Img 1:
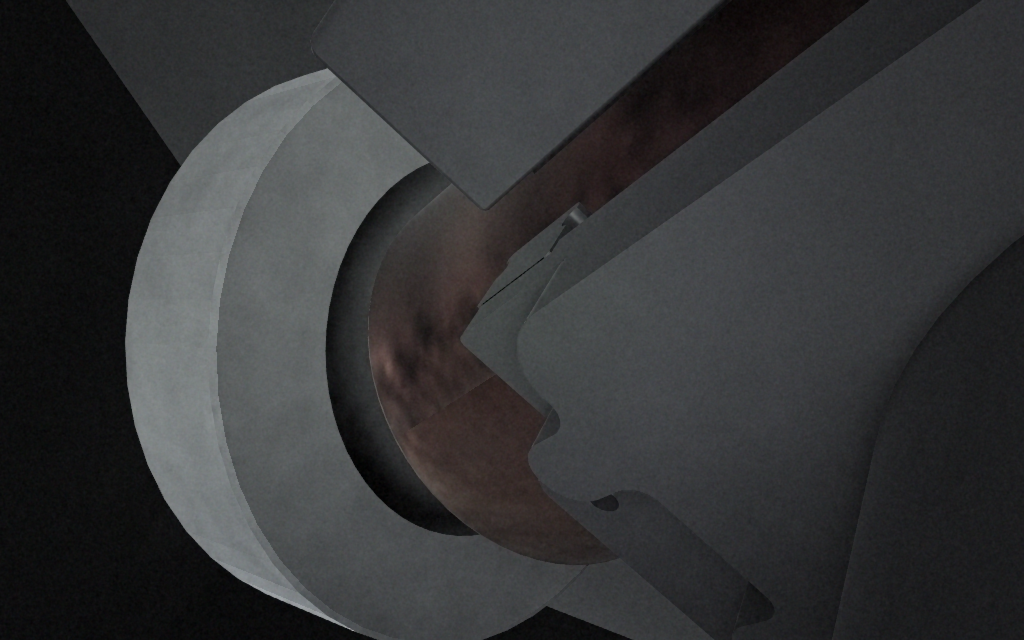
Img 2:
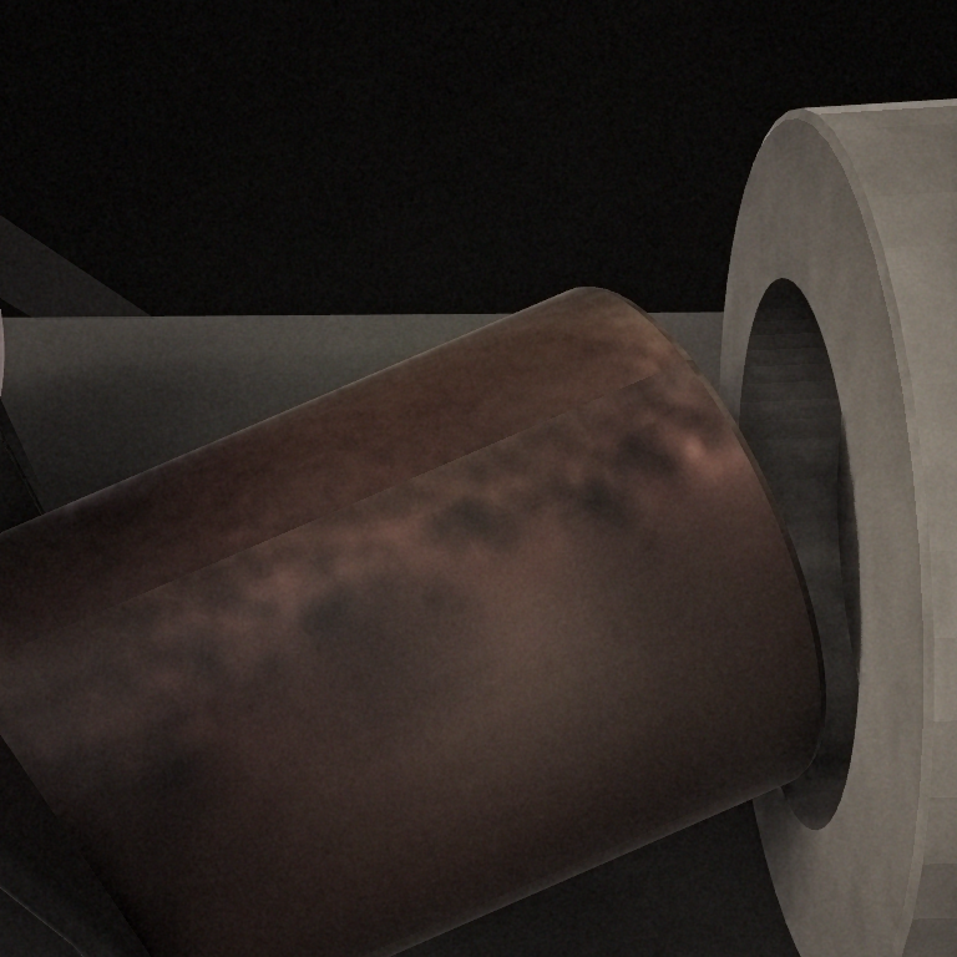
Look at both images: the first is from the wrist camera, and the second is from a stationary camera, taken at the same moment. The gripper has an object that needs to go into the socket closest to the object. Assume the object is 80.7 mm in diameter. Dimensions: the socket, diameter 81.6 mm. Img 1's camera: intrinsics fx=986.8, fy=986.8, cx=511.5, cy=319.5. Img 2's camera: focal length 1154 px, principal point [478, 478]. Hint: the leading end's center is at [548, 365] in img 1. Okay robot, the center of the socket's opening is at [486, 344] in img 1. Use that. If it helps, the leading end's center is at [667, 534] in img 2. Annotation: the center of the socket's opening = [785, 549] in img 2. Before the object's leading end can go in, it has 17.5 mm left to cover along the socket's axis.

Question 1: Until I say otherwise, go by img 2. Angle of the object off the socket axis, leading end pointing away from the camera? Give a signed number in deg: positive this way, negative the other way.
15

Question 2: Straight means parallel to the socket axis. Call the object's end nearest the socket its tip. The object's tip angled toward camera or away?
away

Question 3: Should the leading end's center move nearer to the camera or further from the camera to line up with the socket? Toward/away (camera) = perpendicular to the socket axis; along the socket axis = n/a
Nearer

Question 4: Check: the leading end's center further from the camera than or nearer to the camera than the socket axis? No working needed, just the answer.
Further

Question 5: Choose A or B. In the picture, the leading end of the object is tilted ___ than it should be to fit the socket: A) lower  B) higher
B
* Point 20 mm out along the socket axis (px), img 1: [554, 348]
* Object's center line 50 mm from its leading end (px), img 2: [368, 663]
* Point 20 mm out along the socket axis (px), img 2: [652, 555]
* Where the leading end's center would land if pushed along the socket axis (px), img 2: [781, 529]
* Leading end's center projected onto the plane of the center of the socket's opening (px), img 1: [490, 361]

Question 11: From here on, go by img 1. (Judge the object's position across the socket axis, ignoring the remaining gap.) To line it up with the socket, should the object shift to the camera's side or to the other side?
the camera's side
